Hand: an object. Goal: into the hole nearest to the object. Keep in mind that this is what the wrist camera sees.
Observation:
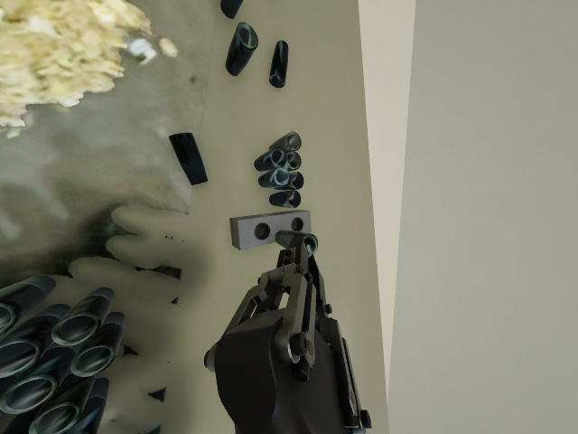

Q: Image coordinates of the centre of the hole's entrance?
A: [262, 231]

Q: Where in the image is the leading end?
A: [281, 237]

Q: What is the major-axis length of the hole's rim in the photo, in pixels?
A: 17 px

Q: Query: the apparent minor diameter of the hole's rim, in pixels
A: 15 px

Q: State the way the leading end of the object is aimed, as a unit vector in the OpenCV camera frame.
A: [-0.56, -0.06, 0.83]

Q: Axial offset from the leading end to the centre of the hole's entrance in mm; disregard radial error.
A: Can't tell exactly at this size: about 10 to 34 mm. A closer look would help.

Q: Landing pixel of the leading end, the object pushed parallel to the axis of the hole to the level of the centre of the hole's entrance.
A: [271, 234]

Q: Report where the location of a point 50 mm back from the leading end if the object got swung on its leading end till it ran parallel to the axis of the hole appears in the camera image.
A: [308, 245]

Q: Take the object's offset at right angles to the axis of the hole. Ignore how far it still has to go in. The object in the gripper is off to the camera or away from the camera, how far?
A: Away from the camera, 13.8 mm.

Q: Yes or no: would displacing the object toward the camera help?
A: Yes
